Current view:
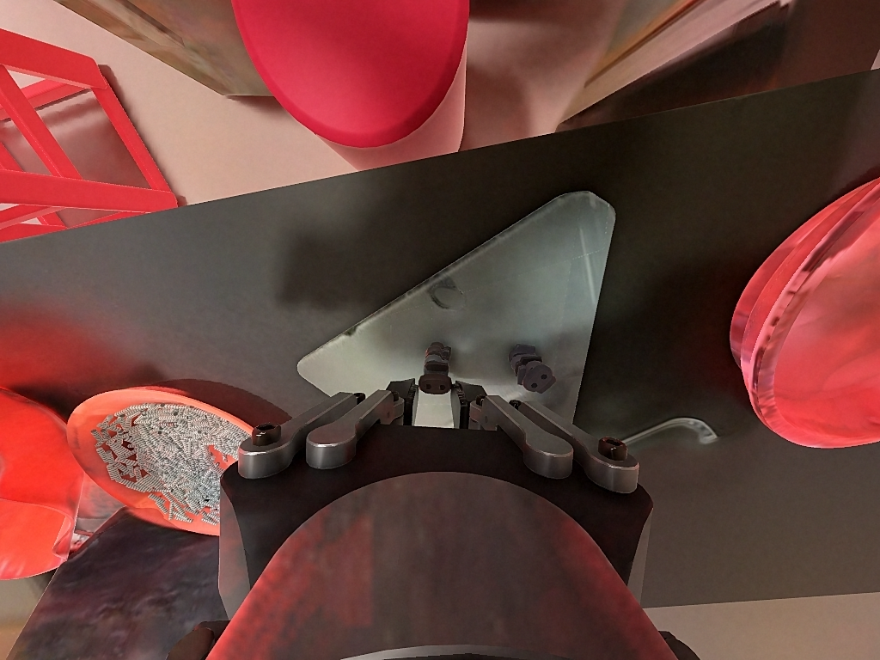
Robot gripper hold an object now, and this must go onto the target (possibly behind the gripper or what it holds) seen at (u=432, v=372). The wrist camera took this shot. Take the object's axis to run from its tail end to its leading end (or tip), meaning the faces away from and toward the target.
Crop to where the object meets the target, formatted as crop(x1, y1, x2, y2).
crop(380, 310, 480, 410)
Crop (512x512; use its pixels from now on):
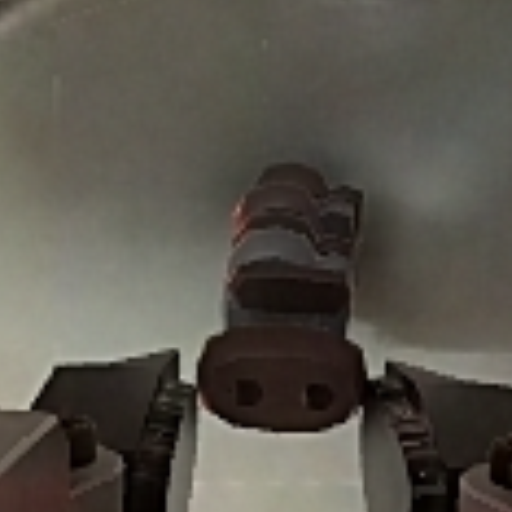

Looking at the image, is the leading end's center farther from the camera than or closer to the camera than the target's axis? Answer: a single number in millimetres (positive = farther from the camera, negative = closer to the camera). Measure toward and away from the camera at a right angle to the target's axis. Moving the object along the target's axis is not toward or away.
0.2

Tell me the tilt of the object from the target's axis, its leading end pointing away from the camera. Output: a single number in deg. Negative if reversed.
-1.9

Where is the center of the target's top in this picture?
x=270, y=317

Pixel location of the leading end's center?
x=282, y=360

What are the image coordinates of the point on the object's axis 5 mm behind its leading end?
x=282, y=384

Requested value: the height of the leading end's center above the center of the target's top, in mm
9.6 mm

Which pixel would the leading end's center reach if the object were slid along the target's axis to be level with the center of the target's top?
x=283, y=319
